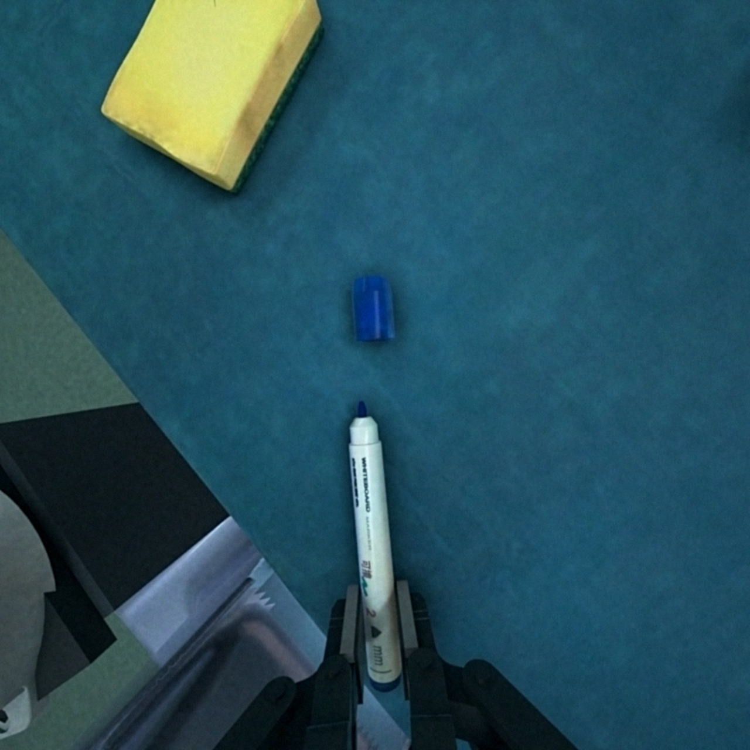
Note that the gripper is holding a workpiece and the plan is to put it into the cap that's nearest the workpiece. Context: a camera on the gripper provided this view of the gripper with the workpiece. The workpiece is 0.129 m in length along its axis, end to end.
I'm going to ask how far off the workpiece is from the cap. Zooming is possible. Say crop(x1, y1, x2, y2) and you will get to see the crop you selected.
crop(290, 290, 460, 460)
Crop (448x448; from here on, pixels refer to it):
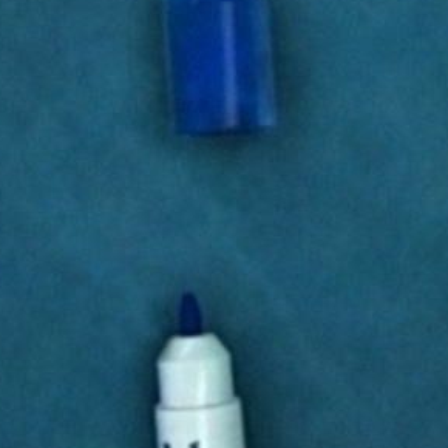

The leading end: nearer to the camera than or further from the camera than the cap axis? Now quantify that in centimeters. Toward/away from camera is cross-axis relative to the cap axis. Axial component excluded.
Hard to tell from this view: probably between 0.5 cm nearer and 1.5 cm further. I'd look again from closer, or from another side.

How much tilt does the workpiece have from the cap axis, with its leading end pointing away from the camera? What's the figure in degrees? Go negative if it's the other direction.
6

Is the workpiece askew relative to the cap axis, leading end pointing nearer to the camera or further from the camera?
Further

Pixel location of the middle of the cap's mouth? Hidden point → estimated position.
(224, 133)

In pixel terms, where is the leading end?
(187, 292)

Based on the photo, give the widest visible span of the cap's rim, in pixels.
75 px

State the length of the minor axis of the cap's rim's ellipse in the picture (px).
4 px

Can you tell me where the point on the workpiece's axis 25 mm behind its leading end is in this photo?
(199, 429)

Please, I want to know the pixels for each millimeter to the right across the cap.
5.4

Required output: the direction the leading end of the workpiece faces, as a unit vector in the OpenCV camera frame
[-0.09, -0.99, 0.06]

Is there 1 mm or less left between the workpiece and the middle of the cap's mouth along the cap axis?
No

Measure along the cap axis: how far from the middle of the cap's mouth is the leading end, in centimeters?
2.9 cm

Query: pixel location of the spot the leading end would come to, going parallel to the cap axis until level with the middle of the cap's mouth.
(175, 136)
